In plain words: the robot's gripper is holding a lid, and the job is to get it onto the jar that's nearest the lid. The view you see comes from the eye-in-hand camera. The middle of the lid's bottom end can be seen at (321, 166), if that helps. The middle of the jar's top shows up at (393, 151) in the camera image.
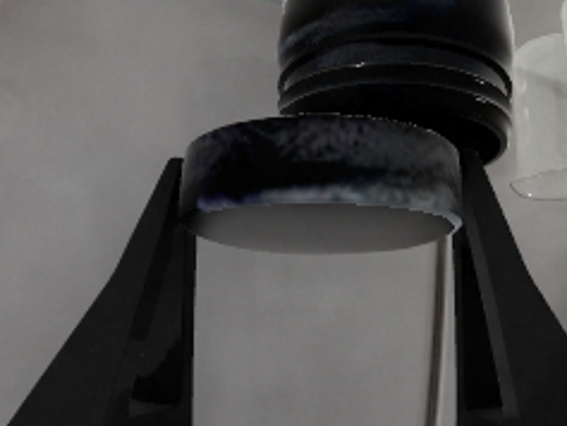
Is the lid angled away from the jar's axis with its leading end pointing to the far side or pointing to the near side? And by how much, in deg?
0°

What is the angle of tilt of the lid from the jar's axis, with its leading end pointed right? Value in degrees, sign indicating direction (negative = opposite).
-4

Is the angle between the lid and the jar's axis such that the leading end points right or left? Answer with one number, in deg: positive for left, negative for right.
4
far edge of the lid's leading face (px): (325, 200)
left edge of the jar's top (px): (277, 144)
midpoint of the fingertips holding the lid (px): (320, 163)
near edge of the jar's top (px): (403, 103)
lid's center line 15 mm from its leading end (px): (320, 227)
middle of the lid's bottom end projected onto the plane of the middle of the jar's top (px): (323, 140)
